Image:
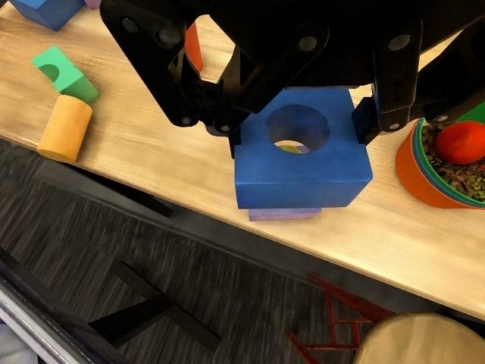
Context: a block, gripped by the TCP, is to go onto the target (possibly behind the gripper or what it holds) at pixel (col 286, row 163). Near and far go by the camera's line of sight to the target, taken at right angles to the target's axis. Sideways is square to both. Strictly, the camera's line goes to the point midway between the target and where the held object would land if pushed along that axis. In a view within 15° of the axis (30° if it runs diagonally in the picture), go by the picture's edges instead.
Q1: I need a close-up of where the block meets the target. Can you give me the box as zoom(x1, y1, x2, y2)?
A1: zoom(220, 80, 370, 230)
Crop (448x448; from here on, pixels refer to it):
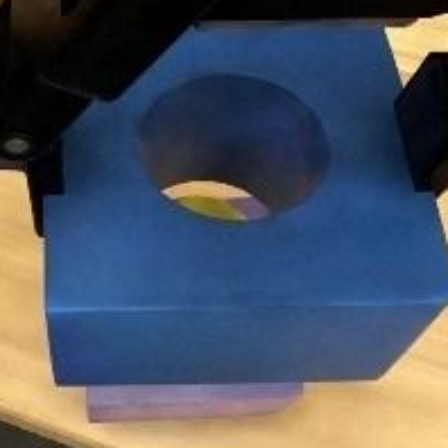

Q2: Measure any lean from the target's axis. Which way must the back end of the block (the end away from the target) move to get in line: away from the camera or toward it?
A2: Toward it

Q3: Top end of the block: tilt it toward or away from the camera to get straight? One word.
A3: toward

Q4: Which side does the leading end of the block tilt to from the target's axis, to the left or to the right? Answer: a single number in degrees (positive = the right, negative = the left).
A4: 4

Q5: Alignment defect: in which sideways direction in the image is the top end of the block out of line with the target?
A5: Left

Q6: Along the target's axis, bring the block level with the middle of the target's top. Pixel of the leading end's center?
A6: [184, 293]

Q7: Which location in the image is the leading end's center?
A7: [205, 242]

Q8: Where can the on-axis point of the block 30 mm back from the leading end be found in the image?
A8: [225, 166]

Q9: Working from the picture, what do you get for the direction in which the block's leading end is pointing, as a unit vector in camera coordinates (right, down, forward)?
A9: [0.03, 0.46, 0.89]

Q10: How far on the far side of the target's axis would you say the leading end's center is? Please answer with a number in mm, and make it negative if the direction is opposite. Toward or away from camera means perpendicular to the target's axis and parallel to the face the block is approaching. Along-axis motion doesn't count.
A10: -15.5

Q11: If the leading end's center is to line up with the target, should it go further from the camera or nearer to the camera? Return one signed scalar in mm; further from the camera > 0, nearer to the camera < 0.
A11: 15.5

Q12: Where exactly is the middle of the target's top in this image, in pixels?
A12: [200, 249]

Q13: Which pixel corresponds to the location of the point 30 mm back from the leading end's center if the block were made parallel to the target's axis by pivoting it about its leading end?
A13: [227, 185]

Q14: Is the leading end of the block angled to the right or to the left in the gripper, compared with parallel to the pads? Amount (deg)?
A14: right, 1 deg

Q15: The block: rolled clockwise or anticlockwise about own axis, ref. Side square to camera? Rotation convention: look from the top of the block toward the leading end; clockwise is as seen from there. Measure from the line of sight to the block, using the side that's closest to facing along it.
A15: anticlockwise

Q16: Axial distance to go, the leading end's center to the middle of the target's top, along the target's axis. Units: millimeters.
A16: 39.1 mm

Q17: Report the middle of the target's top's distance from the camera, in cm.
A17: 22.1 cm

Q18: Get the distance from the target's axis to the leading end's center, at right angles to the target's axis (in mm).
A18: 15.5 mm
